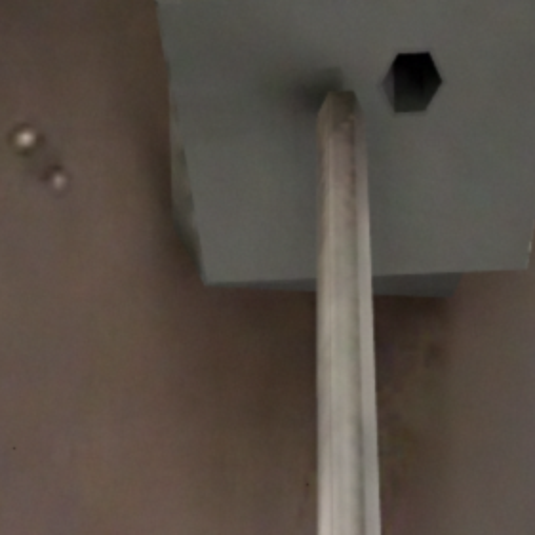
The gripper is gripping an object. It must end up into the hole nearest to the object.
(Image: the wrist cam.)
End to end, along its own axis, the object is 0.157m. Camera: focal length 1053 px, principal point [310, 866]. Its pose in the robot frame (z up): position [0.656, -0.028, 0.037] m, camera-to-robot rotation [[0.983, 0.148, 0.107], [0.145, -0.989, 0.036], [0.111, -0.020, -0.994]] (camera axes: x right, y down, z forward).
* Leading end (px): [341, 115]
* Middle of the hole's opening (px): [411, 83]
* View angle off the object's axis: 28°
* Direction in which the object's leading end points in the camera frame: [0.00, -0.90, 0.45]
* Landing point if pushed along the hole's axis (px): [340, 89]
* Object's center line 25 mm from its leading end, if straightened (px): [343, 286]
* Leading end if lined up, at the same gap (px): [412, 109]

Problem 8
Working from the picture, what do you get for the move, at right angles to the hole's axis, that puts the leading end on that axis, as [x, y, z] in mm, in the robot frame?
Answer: [8.0, 1.4, 1.6]

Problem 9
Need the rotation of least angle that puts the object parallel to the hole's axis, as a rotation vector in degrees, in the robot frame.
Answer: [9, 1, 1]

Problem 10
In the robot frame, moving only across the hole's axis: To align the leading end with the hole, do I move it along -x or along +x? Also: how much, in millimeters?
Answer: 8 mm +x

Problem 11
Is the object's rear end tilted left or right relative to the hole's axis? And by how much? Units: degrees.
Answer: 1° right

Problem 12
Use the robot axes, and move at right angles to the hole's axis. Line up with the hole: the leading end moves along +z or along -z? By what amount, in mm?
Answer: 2 mm +z

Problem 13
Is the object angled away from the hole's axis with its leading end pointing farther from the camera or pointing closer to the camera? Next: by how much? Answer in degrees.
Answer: 9° farther

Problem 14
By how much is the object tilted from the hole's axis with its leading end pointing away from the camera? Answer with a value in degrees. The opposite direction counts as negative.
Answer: 9
